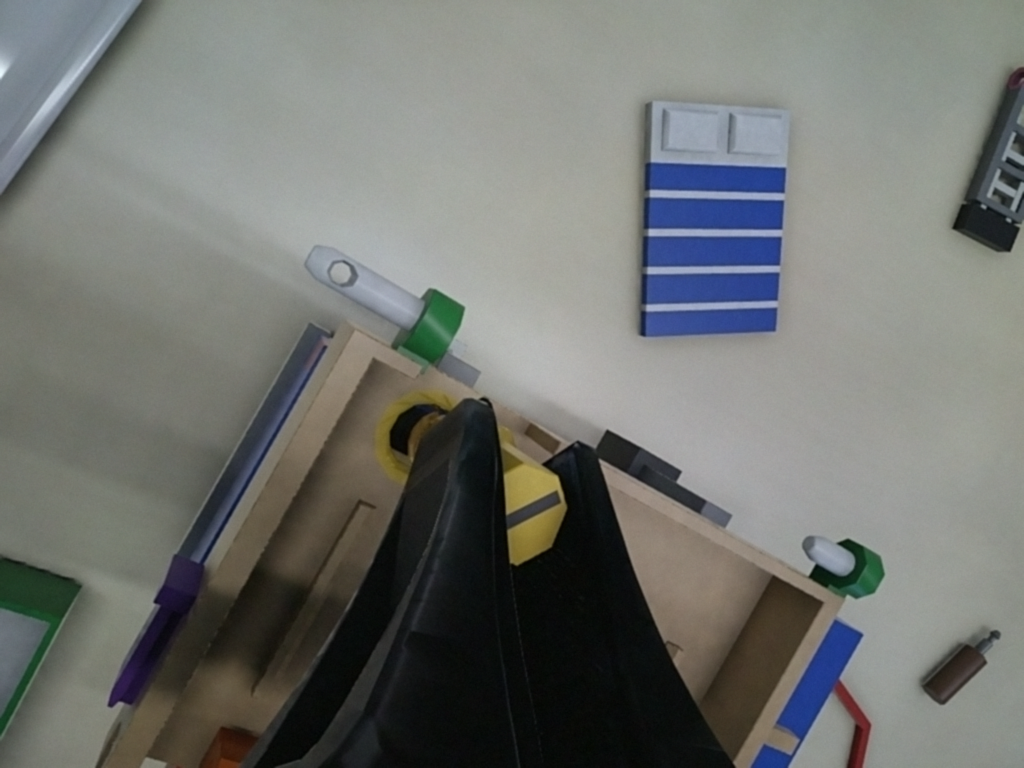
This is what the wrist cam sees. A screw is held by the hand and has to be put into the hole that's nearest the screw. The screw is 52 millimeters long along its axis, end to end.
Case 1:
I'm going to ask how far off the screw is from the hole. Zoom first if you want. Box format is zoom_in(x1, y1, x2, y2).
zoom_in(380, 330, 590, 540)
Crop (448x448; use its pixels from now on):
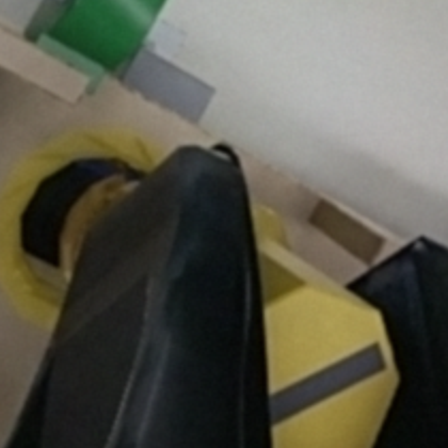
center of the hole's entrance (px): (97, 234)
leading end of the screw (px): (126, 244)
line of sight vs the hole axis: 18°
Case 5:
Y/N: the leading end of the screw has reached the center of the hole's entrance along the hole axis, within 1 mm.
no
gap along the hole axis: 10 mm
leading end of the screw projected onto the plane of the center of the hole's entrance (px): (109, 224)
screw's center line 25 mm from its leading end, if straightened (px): (175, 304)
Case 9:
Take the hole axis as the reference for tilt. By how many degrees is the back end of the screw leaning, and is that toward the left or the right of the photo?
5°, toward the right.
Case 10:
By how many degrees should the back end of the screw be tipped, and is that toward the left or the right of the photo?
5°, toward the left.
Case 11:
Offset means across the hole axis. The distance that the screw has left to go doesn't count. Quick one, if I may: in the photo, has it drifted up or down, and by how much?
Up, 1 mm
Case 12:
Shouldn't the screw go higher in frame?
No
